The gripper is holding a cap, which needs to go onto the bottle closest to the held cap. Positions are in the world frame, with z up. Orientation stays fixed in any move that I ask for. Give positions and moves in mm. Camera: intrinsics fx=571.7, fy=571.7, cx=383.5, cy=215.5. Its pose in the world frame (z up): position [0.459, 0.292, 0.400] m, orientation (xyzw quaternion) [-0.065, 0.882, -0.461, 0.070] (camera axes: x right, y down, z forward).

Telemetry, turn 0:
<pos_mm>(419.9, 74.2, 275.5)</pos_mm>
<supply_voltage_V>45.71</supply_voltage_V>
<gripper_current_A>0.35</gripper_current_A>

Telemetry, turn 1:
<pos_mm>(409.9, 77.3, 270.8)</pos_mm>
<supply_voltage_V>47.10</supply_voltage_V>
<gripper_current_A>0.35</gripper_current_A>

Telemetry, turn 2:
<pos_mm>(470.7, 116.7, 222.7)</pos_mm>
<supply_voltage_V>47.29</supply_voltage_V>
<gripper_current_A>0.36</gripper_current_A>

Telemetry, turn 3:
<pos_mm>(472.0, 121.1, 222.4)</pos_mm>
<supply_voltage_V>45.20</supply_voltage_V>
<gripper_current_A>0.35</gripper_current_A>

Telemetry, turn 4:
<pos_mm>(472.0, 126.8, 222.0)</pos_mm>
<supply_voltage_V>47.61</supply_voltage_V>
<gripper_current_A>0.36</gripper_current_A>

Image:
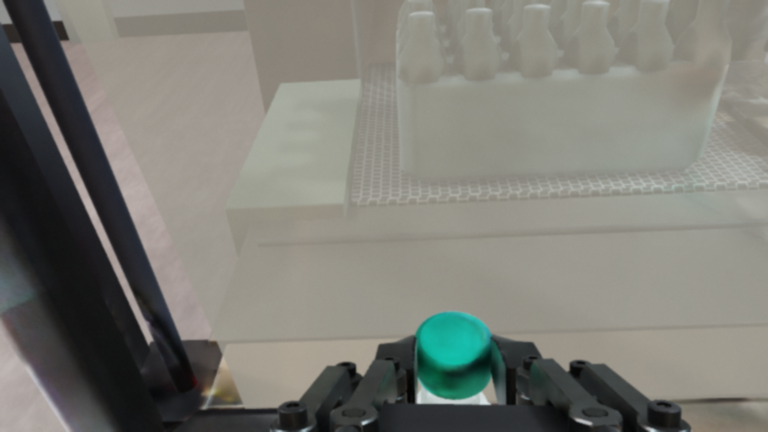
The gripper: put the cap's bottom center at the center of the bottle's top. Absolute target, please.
(472.8, 127.2, 212.7)
